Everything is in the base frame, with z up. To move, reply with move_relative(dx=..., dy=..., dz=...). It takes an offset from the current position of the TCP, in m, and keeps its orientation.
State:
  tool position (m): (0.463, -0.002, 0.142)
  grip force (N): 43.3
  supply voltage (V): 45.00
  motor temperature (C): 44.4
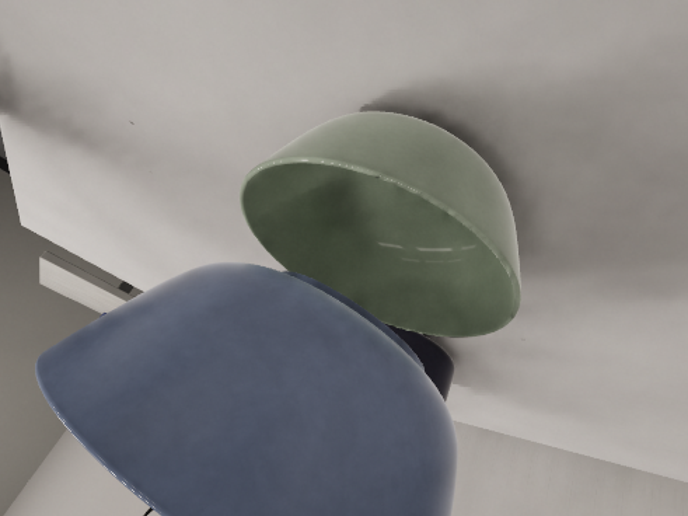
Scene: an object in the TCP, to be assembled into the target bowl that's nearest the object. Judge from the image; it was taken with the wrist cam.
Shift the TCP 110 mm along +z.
move_relative(dx=0.000, dy=0.000, dz=0.110)
